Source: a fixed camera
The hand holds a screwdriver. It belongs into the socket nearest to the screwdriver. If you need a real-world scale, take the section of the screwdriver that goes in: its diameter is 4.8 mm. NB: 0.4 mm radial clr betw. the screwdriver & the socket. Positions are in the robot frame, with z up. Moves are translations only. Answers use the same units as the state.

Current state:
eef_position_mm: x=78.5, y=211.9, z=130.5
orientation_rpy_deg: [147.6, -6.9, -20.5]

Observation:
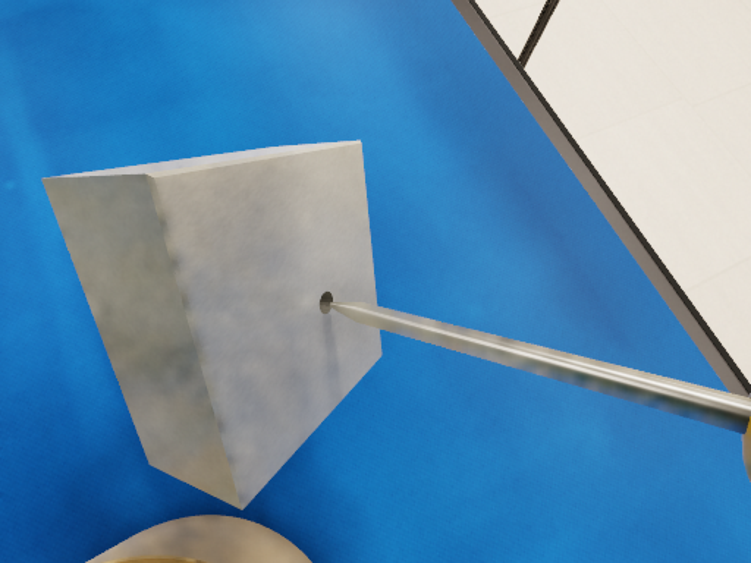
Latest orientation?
[147.6, -6.9, -20.5]
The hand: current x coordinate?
78.5 mm
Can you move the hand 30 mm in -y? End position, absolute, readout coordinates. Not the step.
x=78.5, y=181.9, z=130.5
